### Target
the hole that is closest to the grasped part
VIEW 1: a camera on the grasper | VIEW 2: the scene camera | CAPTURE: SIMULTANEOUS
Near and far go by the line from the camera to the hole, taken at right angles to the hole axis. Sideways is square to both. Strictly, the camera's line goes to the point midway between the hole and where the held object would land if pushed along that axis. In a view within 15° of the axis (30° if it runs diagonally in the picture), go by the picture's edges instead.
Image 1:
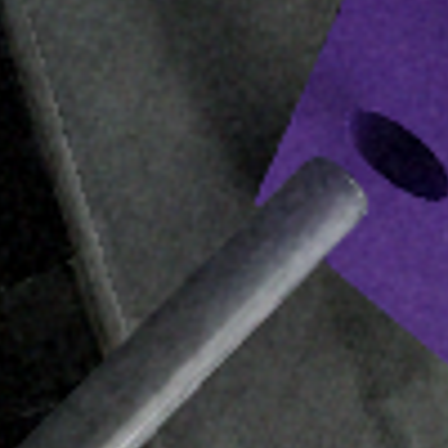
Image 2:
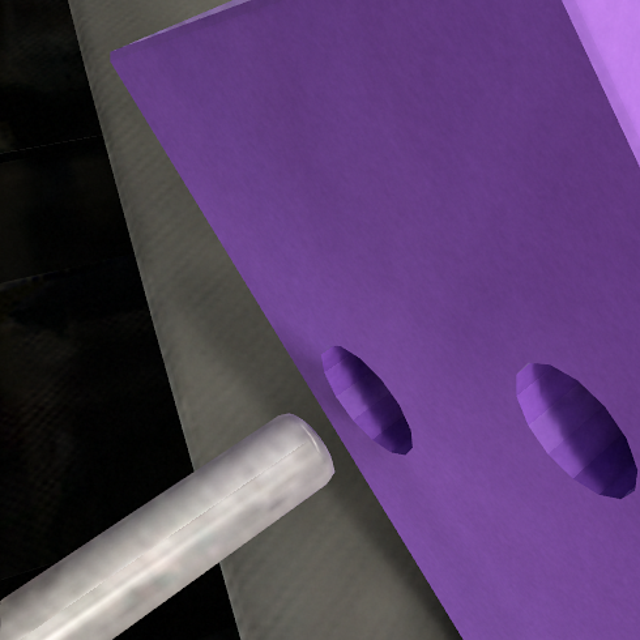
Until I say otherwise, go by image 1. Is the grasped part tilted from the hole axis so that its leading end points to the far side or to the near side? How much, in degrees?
1° to the far side
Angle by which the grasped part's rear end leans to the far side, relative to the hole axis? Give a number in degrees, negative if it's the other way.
-1
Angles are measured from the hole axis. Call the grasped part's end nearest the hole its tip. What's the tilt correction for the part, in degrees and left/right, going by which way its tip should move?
3° left
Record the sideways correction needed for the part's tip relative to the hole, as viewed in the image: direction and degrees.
Left, 3°
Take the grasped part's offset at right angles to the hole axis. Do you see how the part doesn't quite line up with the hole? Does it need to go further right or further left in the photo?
It needs to go further right.
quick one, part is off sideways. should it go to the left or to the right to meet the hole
to the right
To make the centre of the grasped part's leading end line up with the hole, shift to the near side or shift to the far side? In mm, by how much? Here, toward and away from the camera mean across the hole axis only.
1.5 mm to the near side
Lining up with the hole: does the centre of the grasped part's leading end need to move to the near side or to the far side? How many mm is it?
1.5 mm to the near side
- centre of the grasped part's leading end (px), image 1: (342, 180)
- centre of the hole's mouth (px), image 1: (396, 156)
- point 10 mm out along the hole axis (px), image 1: (343, 218)
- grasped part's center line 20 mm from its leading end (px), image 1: (224, 299)
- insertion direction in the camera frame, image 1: [0.66, -0.71, 0.26]
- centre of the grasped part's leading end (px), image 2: (314, 442)
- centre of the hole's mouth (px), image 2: (366, 400)
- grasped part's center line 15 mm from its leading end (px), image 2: (183, 531)
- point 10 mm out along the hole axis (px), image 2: (288, 458)
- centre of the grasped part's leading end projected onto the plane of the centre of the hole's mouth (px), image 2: (359, 408)
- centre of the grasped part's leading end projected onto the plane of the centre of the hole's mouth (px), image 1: (374, 144)
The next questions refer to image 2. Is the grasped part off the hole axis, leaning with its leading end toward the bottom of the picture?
yes
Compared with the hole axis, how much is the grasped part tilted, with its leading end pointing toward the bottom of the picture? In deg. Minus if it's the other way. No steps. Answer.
+2
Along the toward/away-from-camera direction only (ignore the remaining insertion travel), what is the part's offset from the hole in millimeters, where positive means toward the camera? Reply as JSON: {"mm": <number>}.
{"mm": -3.2}
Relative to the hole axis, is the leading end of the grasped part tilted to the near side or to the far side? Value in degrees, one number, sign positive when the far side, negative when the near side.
-3
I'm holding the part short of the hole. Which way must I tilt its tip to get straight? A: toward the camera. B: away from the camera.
B
